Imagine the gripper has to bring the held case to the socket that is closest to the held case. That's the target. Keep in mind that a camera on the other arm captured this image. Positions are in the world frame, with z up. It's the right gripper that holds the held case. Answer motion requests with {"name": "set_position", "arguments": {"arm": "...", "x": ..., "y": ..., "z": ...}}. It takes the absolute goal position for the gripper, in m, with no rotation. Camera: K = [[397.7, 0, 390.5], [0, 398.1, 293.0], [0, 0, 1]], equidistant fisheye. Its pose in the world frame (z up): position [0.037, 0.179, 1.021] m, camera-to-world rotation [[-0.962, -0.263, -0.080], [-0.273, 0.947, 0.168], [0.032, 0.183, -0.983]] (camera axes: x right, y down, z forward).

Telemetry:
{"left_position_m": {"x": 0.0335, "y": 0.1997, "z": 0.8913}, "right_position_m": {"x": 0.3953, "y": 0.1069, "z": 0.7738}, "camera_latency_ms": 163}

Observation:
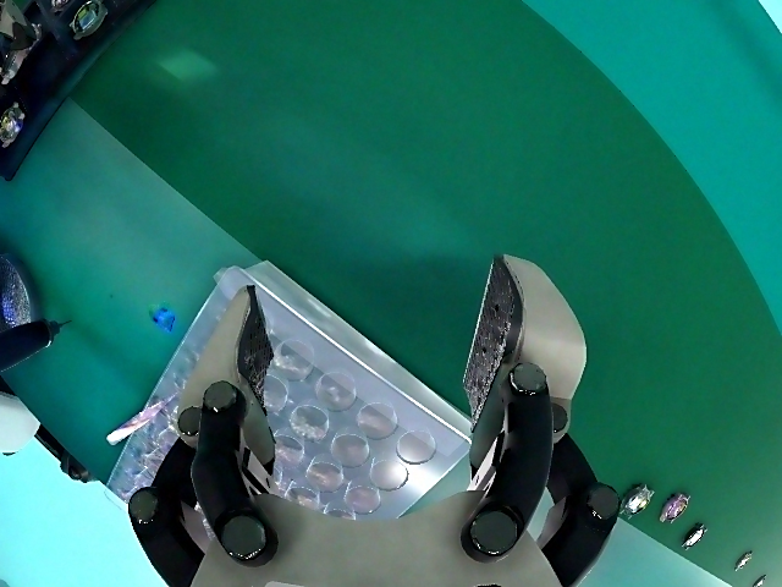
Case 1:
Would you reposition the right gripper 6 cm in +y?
{"name": "set_position", "arguments": {"arm": "right", "x": 0.3953, "y": 0.1669, "z": 0.7738}}
